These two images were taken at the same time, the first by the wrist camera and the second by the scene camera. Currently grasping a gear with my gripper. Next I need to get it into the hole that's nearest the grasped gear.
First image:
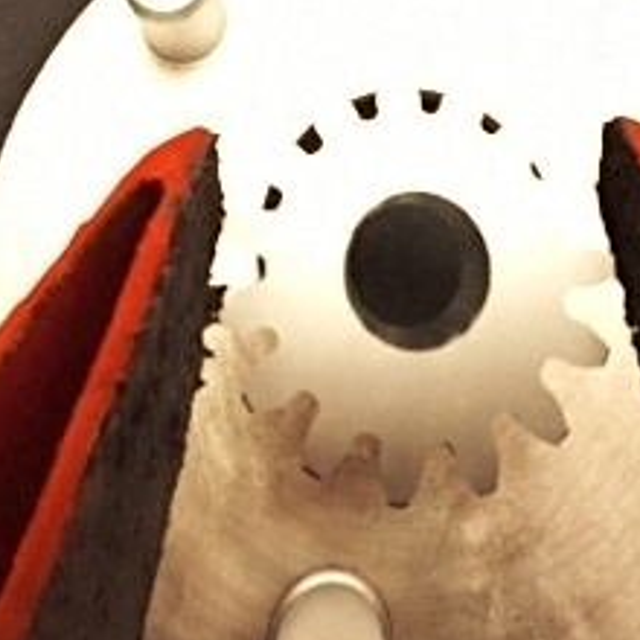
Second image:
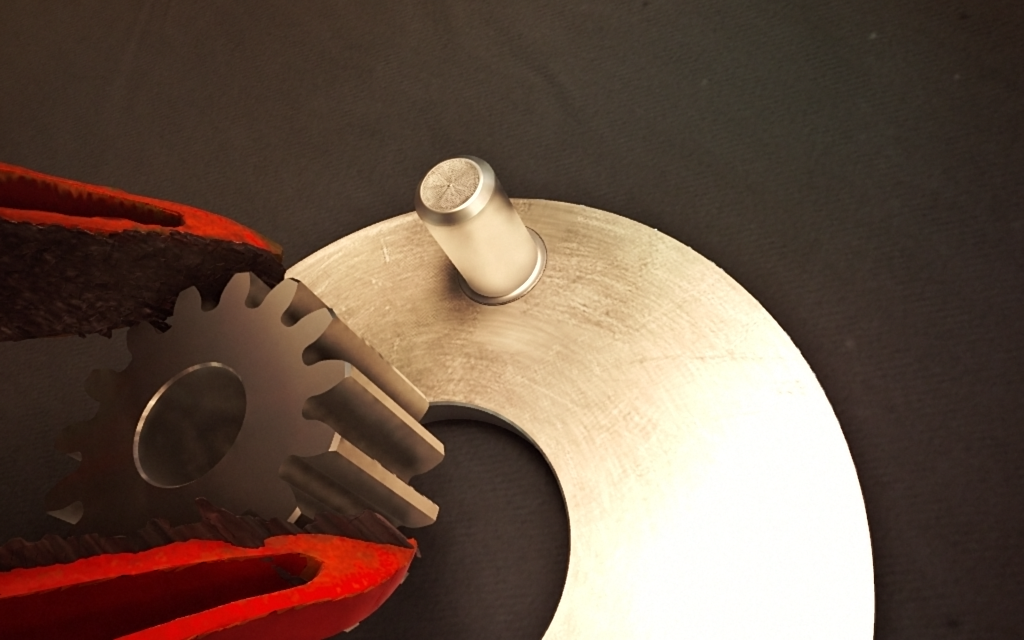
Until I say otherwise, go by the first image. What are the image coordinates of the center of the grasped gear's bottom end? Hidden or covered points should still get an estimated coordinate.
[405, 263]
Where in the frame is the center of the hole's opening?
[410, 239]
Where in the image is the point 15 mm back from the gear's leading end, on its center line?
[411, 265]
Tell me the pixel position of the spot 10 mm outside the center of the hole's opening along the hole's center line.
[418, 237]
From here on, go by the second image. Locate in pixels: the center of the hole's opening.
[418, 547]
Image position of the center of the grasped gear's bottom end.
[308, 494]
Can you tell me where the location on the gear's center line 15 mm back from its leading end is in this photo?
[243, 455]
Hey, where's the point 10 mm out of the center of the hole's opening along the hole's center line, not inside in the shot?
[392, 532]
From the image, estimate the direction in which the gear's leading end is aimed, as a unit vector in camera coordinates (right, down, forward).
[0.36, 0.49, 0.79]
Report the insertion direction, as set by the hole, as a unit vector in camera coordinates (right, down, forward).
[0.32, 0.45, 0.83]
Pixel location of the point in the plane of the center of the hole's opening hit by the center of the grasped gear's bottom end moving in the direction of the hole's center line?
[390, 539]
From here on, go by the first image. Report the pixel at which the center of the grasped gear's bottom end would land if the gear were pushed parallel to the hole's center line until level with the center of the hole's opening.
[386, 264]
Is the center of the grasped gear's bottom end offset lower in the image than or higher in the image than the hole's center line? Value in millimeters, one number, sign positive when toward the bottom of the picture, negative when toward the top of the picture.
3.9
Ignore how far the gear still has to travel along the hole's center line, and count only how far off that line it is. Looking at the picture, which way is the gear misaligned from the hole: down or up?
Down
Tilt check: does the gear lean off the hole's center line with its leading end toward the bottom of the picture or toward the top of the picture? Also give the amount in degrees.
1.1° up
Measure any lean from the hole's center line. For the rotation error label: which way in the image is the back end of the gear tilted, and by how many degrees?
Left, 3.8°
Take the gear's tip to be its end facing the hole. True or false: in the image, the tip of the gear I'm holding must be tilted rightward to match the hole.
False
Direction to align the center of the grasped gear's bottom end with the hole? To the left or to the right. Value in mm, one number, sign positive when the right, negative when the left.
4.0
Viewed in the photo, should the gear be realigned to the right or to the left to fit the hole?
Right
